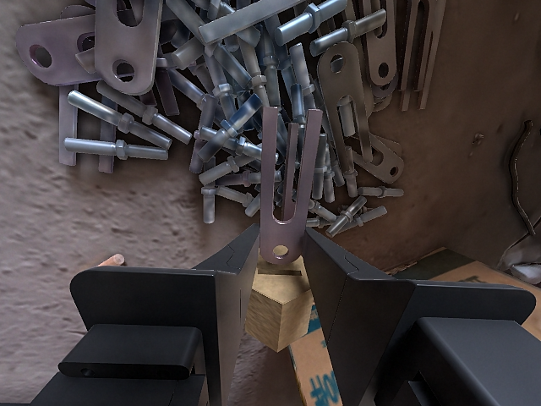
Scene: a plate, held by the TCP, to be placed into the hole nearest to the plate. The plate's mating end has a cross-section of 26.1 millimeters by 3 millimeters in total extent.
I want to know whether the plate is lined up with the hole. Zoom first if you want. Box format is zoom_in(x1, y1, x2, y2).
zoom_in(200, 90, 410, 300)
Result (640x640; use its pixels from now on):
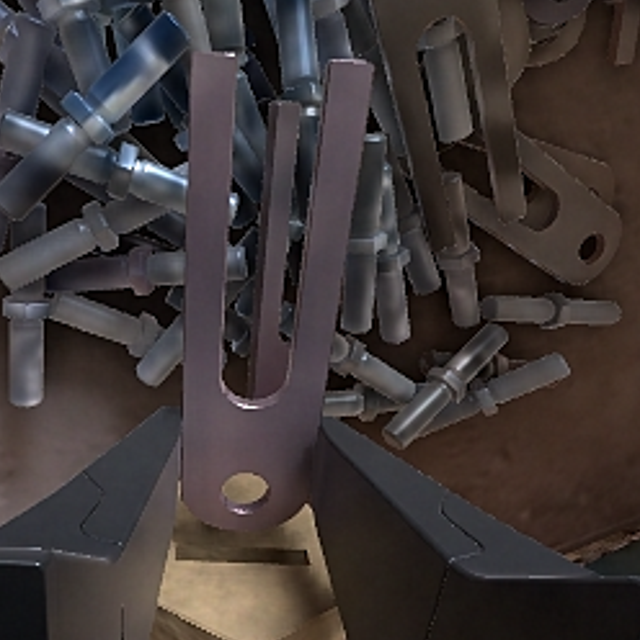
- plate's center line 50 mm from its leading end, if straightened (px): (262, 293)
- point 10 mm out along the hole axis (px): (246, 514)
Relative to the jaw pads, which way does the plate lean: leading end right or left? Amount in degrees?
right, 1 degree
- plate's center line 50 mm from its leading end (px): (261, 299)
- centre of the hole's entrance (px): (242, 555)
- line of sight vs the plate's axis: 48 degrees
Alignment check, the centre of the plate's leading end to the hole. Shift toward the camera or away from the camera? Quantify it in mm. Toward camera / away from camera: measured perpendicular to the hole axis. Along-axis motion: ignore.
toward, 1.9 mm
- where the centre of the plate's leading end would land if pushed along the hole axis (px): (239, 548)
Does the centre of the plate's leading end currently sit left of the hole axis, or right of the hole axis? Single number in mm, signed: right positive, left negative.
-0.7
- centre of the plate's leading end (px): (241, 527)
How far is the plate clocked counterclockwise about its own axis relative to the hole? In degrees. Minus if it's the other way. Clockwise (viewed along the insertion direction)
0
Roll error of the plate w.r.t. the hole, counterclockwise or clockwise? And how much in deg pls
0 degrees
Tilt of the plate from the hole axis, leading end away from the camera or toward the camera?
away
